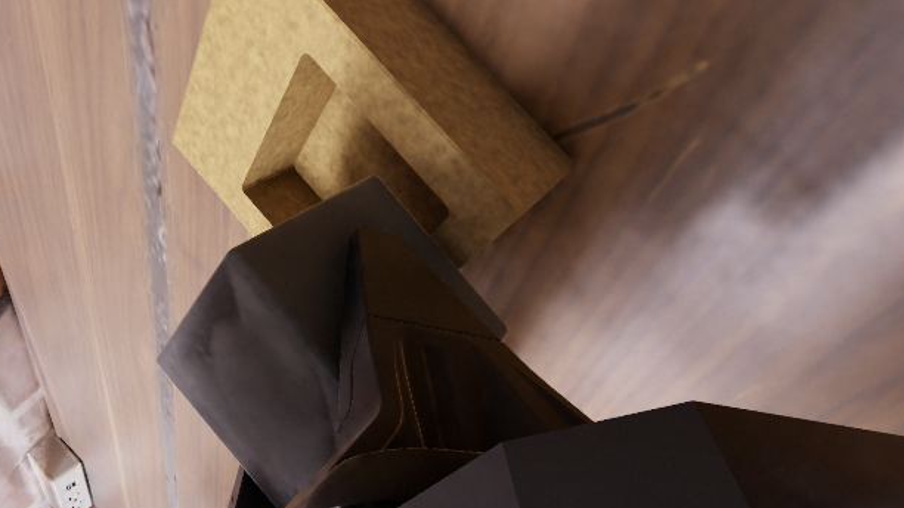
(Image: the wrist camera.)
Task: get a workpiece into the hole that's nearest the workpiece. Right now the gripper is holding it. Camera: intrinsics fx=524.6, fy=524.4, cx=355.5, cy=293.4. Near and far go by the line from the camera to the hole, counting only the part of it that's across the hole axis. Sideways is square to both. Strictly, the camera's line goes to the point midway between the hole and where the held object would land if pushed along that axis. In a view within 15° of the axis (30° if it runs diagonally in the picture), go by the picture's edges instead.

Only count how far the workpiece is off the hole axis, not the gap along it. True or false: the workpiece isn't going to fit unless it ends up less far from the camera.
False
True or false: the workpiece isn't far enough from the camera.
True
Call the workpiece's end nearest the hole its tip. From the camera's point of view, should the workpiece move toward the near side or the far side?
Toward the far side.
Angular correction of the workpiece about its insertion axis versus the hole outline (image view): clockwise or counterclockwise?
counterclockwise
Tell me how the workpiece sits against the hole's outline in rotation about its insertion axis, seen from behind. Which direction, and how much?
Clockwise, 3 degrees
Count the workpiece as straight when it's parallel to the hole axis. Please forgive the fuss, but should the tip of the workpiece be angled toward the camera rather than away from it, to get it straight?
Yes
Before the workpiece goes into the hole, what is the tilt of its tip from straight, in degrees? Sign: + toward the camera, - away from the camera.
-4°
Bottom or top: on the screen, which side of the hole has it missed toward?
bottom
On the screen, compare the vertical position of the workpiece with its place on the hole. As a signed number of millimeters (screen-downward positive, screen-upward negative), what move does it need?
-33.4 mm
